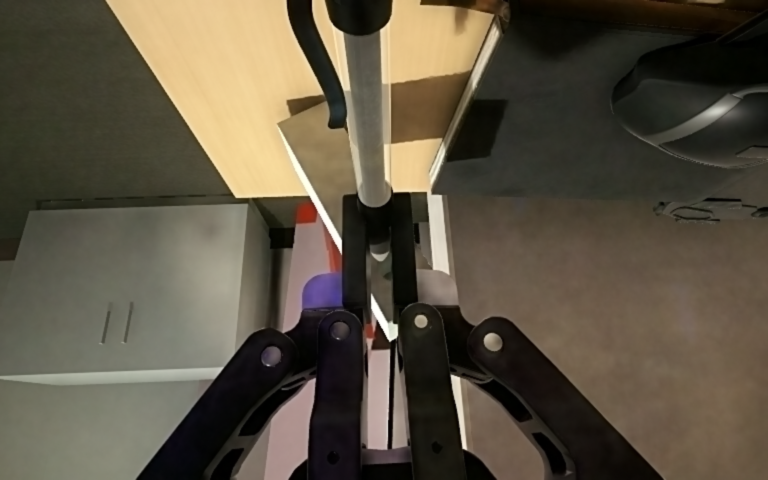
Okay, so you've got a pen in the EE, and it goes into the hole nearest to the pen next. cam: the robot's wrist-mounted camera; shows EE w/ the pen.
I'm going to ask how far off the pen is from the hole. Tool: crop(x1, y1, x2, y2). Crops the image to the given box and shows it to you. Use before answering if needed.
crop(330, 220, 460, 350)
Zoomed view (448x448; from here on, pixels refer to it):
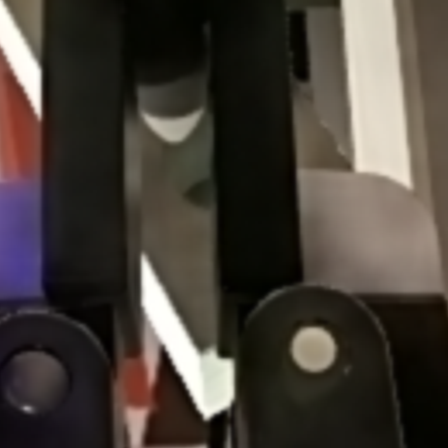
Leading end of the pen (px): [174, 128]
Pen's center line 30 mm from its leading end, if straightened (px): [163, 25]
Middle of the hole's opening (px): [222, 154]

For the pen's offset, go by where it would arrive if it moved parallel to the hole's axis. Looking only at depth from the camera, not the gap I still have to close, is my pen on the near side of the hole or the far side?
It's on the near side.

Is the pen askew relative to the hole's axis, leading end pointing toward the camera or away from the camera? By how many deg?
Away, 0.1 deg
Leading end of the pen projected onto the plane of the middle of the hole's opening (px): [180, 191]
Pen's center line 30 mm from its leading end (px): [164, 25]
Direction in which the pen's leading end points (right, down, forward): [0.02, 0.38, 0.93]

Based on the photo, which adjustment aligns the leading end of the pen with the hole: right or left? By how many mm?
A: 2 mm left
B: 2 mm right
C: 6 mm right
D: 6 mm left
C
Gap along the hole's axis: 25 mm
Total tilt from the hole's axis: 0.3 deg
